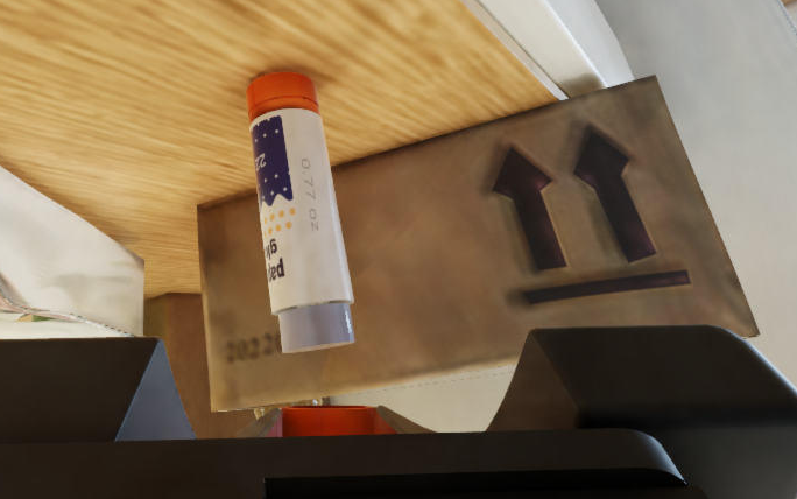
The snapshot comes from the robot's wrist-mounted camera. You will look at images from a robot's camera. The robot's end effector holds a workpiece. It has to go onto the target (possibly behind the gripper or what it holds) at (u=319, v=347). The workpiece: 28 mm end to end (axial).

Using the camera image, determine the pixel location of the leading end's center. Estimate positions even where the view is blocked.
(327, 406)
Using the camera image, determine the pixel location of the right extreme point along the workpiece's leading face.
(375, 406)
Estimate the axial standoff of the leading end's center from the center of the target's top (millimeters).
16 mm
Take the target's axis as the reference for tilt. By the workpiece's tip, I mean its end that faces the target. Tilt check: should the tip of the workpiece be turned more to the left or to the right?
left
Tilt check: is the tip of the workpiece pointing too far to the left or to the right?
right
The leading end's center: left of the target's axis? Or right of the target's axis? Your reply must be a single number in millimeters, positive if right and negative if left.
0
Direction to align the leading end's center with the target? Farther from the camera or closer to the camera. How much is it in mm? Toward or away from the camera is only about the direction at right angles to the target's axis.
Can't tell exactly from this view: probably between 4 mm closer and 21 mm farther. I'd look again from closer, or from another side.
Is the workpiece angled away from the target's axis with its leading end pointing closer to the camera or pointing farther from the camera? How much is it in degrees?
0°
